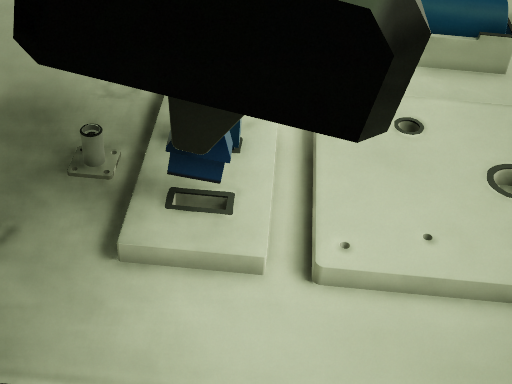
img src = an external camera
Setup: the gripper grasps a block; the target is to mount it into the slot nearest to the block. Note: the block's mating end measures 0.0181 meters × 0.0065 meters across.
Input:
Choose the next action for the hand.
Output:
Swing the block's top 8° left, pivoting on its leading end. Shift the block 2 mm right and 3 mm to the far side. Then guide it straight in.
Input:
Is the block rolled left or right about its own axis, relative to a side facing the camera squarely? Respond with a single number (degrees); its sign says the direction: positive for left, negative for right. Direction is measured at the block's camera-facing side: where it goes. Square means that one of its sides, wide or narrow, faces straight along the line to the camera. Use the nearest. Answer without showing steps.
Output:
0
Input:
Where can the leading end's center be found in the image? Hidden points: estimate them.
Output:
(194, 173)
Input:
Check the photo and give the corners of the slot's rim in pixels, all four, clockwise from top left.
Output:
(174, 191), (228, 196), (226, 210), (171, 204)
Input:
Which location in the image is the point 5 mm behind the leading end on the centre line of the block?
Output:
(196, 161)
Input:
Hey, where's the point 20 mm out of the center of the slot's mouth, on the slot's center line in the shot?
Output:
(200, 155)
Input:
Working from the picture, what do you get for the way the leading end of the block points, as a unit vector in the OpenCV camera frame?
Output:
[-0.20, 0.75, 0.63]
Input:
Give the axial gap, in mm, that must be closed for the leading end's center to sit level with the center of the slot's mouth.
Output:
15 mm
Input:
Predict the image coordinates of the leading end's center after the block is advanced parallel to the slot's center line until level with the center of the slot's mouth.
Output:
(194, 205)
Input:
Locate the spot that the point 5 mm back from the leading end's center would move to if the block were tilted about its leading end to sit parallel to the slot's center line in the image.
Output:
(194, 161)
